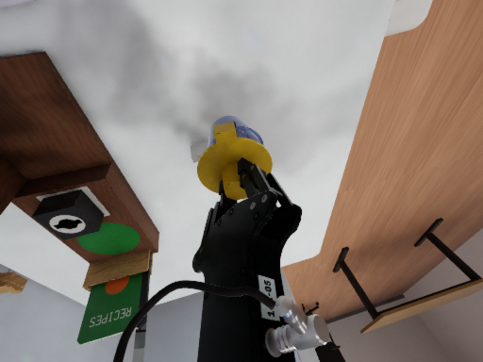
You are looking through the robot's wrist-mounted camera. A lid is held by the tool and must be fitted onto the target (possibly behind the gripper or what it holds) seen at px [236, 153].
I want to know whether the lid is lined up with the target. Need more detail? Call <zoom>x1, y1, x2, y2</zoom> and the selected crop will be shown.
<zoom>100, 40, 280, 220</zoom>
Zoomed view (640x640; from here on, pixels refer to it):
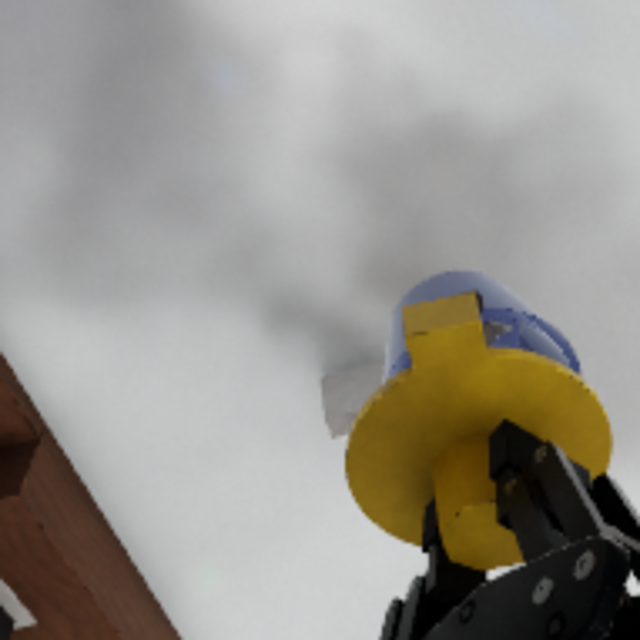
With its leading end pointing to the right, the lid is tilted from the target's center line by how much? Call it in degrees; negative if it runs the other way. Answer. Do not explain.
7
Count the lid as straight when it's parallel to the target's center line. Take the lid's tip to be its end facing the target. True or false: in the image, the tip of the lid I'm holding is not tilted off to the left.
True
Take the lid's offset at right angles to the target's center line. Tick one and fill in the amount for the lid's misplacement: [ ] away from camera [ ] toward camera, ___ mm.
Toward camera, 20.9 mm
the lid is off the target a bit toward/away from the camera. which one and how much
toward, 20.9 mm
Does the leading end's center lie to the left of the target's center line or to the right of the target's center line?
left
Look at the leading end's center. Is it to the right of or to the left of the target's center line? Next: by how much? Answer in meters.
left, 0.0060 m
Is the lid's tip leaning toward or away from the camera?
It's leaning toward the camera.
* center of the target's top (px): (485, 403)
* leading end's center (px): (476, 436)
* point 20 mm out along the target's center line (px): (499, 439)
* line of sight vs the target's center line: 36°
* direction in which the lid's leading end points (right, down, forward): [-0.14, -0.72, 0.68]
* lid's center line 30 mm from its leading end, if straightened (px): (502, 509)
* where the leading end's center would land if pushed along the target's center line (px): (447, 359)
